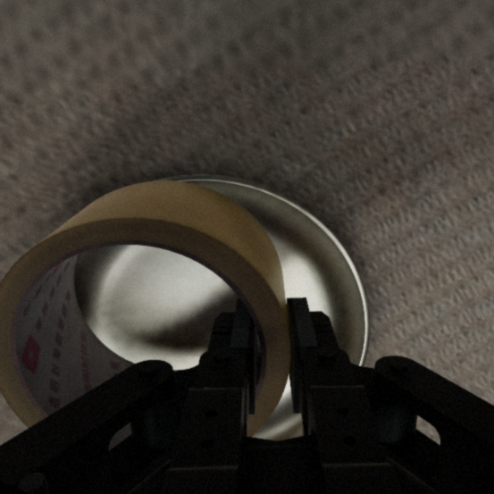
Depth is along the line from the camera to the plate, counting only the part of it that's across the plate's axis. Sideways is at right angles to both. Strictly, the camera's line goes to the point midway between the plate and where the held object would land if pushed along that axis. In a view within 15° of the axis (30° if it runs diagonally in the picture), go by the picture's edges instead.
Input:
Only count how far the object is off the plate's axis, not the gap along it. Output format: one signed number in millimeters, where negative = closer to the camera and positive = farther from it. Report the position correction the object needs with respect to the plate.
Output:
17
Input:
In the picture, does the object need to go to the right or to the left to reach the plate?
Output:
It needs to go to the right.
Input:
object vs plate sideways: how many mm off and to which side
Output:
22 mm, left
